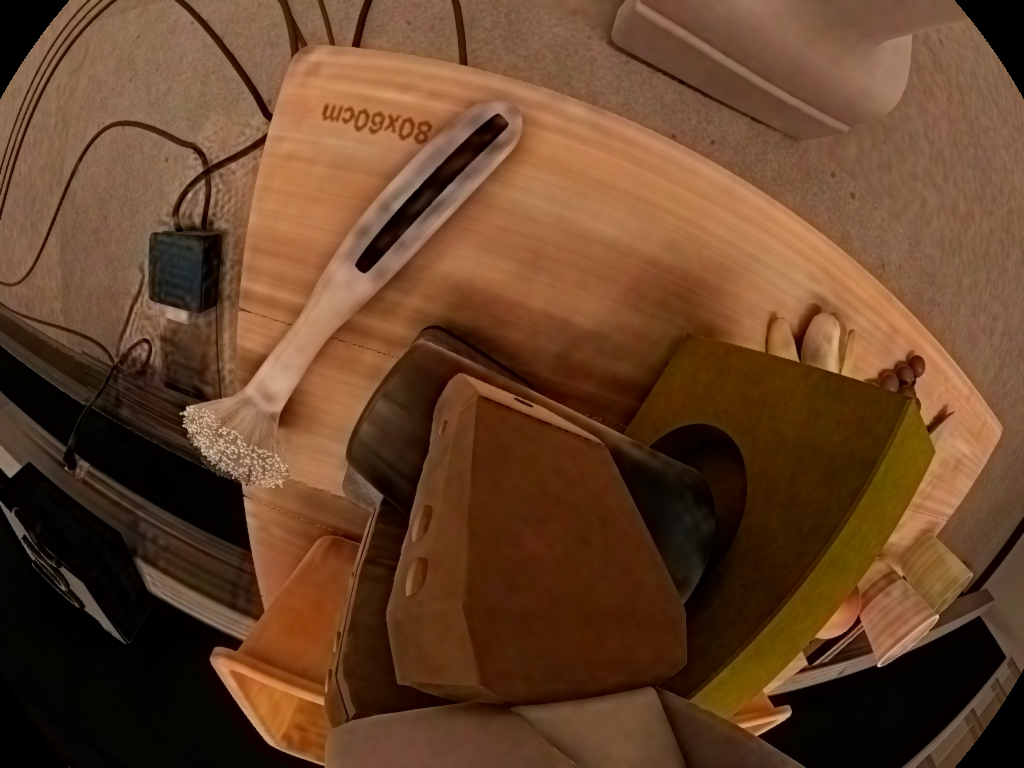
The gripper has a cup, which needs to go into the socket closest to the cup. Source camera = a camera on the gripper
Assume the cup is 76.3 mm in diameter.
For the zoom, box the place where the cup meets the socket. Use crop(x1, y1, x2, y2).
crop(330, 208, 890, 768)
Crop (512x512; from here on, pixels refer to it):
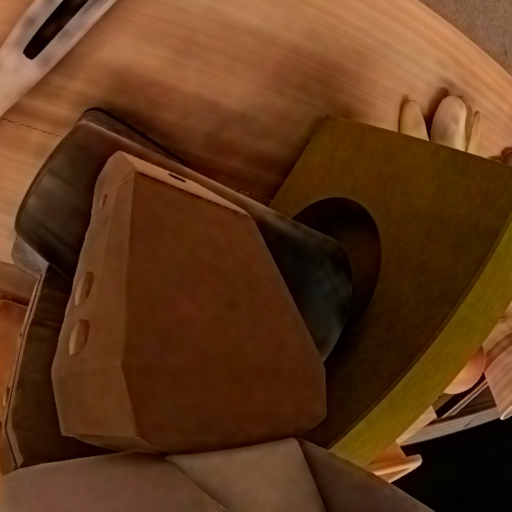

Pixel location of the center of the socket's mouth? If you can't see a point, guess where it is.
[307, 275]

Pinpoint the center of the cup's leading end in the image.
[282, 315]

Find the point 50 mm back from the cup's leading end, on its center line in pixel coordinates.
[181, 260]

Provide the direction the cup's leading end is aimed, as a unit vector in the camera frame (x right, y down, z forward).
[0.84, 0.53, 0.10]

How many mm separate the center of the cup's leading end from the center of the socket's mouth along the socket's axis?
6.4 mm

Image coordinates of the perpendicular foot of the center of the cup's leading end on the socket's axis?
[297, 270]

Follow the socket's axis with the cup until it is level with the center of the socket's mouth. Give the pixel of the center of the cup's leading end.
[293, 320]

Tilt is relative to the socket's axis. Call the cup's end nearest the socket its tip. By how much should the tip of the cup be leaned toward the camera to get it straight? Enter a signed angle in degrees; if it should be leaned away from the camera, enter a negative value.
-7.1°

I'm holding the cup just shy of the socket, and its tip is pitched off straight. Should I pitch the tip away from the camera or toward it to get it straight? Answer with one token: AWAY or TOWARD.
AWAY

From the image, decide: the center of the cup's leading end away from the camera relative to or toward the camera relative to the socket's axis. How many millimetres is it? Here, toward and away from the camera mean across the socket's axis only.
toward, 4.9 mm

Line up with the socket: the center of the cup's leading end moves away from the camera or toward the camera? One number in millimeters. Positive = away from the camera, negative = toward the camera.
+4.9
